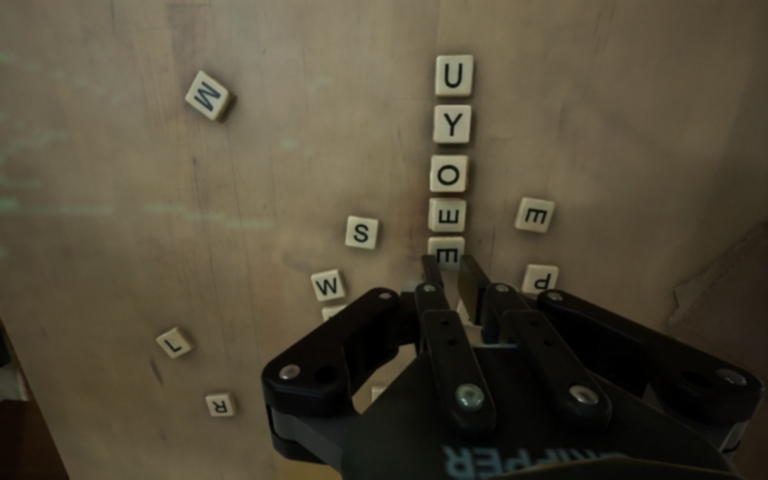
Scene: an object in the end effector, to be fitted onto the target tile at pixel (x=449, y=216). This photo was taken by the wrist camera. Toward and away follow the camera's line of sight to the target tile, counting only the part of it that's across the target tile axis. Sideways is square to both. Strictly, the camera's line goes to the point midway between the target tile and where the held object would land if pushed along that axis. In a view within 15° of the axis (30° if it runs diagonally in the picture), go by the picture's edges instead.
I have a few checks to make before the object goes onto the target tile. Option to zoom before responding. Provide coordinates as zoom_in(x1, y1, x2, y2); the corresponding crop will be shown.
zoom_in(400, 170, 530, 300)
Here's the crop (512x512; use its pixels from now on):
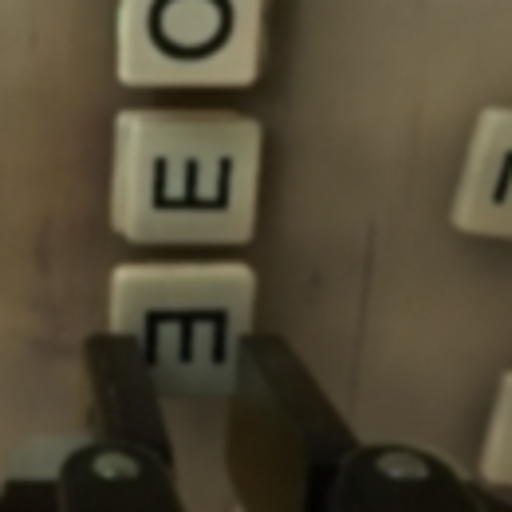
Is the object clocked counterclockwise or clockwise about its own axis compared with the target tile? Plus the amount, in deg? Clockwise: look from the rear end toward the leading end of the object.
counterclockwise, 1°
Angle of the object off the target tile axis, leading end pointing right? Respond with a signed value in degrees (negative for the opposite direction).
-2
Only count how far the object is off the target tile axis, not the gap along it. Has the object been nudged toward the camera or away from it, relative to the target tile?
Away from it
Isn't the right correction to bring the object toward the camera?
Yes
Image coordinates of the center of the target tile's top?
[193, 184]
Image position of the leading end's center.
[178, 326]
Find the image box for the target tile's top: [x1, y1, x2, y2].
[125, 119, 264, 247]
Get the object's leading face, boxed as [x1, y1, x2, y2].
[109, 261, 249, 390]
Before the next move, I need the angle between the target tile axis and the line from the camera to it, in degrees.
17°
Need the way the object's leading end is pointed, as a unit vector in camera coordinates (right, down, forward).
[0.00, -0.29, 0.96]
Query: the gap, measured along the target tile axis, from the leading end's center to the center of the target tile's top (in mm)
14 mm
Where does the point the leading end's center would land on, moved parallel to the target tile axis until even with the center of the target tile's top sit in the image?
[163, 294]
